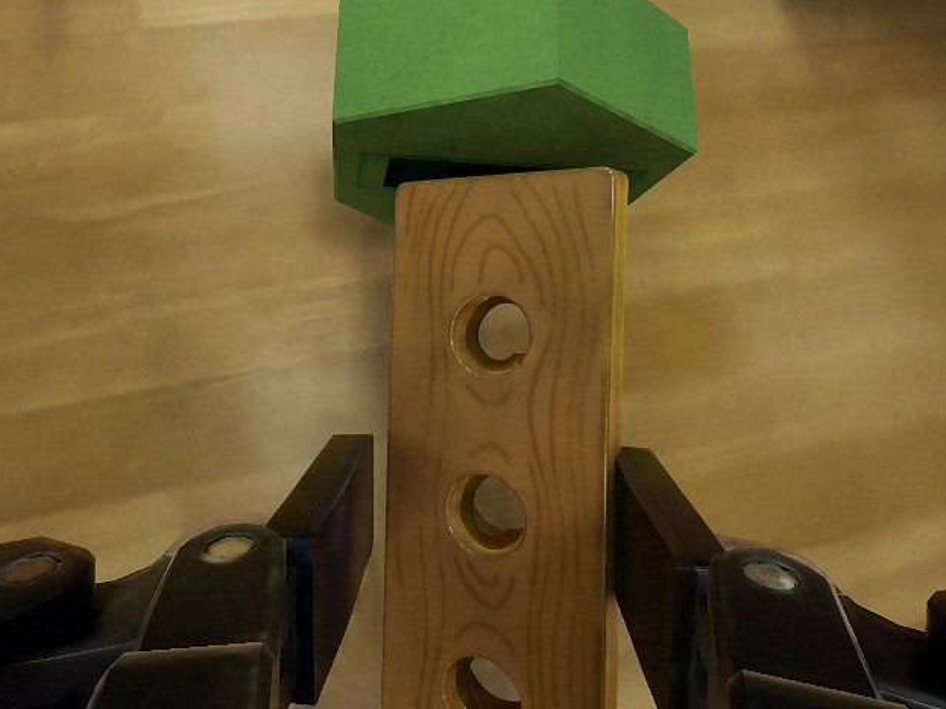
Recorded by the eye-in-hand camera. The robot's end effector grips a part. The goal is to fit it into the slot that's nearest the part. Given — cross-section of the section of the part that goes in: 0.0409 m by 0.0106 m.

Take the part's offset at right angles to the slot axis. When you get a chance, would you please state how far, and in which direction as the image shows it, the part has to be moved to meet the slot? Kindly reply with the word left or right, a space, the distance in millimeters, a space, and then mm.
left 1.6 mm
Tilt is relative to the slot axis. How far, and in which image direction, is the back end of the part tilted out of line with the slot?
2° to the left
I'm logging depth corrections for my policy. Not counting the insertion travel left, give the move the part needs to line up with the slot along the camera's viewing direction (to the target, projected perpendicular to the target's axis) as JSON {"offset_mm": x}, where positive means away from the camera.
{"offset_mm": 19.6}
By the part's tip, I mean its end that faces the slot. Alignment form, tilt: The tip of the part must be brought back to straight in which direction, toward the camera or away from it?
The tip must be brought back 13° away from the camera.
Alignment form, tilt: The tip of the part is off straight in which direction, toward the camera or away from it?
The tip is off straight by 13° toward the camera.
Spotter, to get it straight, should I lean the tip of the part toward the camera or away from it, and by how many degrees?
Away from the camera, 13°
